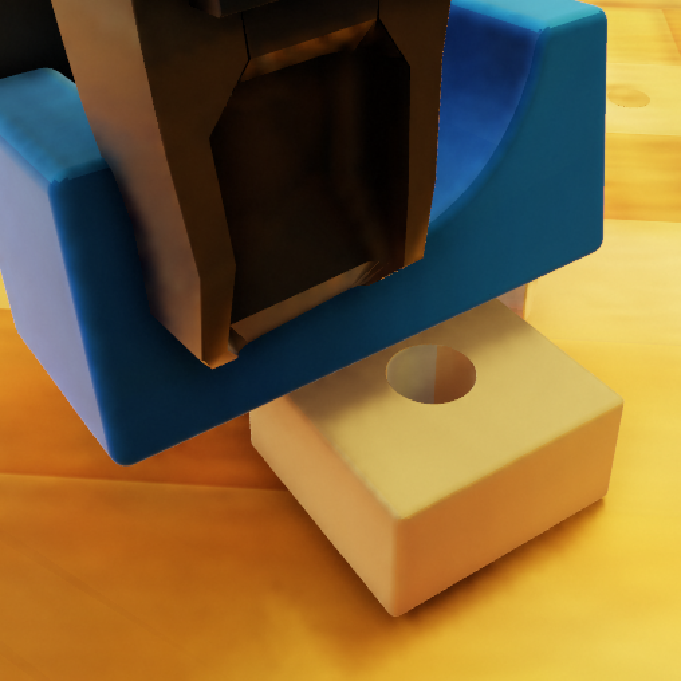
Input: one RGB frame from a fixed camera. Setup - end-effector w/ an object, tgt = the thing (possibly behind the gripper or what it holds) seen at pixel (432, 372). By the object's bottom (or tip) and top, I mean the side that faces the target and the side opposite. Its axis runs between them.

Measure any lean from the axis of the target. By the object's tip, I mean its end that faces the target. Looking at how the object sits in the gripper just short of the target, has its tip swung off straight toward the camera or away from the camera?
Its tip has swung 4.9° toward the camera.
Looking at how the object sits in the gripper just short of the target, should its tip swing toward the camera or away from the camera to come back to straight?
Its tip should swing 4.9° away from the camera.
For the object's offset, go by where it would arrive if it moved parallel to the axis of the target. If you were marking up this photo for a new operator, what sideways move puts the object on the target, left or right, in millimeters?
Right, 12.2 mm
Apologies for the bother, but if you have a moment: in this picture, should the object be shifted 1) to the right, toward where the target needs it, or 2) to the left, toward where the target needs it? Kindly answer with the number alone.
1
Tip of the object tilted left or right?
Right
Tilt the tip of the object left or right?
Left
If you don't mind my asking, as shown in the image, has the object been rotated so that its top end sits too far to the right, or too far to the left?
Its top end sits 5.5° too far to the left.
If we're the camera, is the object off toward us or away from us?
away from us
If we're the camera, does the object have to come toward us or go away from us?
toward us
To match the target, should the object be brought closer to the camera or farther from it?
Closer
